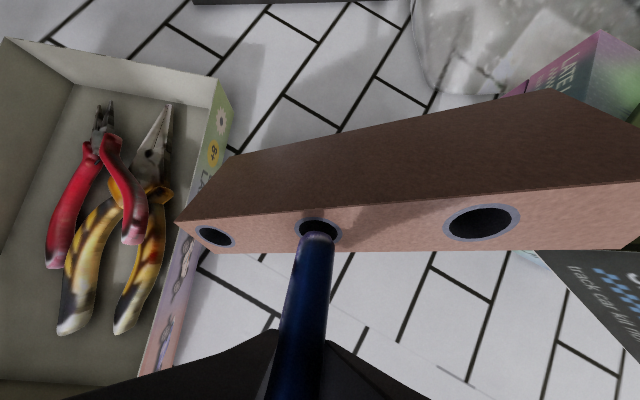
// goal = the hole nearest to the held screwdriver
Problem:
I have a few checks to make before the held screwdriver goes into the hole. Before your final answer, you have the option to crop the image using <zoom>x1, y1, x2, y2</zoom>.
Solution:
<zoom>230, 190, 440, 400</zoom>
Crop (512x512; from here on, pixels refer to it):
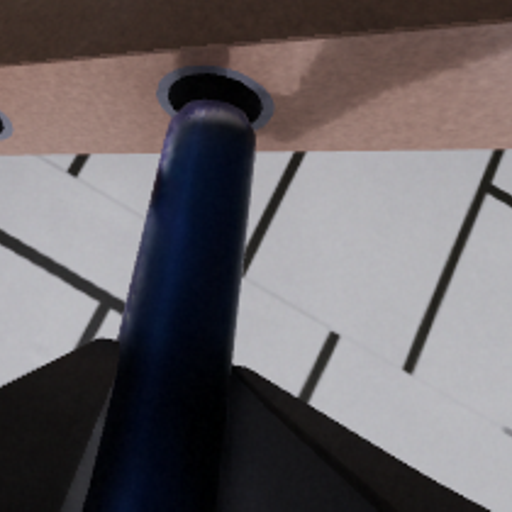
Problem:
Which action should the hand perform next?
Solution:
Swing the held screwdriver's rear end 5 degrees toward the camera, pivoting on its leading end. Then guide it straight in.
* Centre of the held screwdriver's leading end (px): (216, 110)
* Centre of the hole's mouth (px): (214, 103)
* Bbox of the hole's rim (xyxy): [168, 73, 262, 128]
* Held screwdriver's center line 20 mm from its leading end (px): (193, 237)
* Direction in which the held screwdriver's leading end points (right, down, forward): [0.15, -0.77, 0.62]
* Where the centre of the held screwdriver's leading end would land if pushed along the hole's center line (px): (216, 105)
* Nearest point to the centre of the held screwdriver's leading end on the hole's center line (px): (213, 108)
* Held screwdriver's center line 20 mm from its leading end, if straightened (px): (192, 233)
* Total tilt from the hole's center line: 5 degrees
